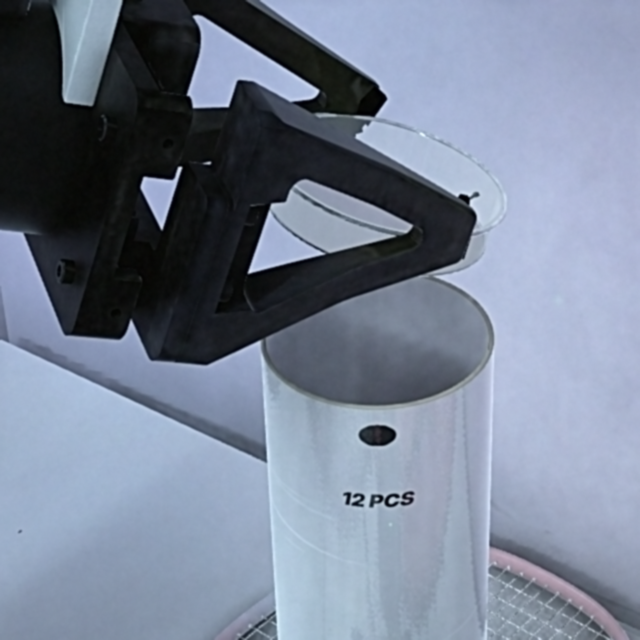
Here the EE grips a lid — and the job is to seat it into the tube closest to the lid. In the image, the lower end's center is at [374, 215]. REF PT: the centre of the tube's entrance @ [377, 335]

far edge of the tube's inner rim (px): [375, 271]
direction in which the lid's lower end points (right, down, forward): [-0.24, 0.83, 0.49]
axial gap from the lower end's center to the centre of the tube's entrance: 40.3 mm
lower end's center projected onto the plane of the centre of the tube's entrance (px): [377, 337]

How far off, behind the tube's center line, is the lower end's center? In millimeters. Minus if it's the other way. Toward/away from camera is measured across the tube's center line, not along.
-0.9

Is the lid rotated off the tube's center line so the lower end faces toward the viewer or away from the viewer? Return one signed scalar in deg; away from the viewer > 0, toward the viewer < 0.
-6

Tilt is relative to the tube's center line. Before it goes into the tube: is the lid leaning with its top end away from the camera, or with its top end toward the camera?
away

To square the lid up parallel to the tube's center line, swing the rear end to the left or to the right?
left
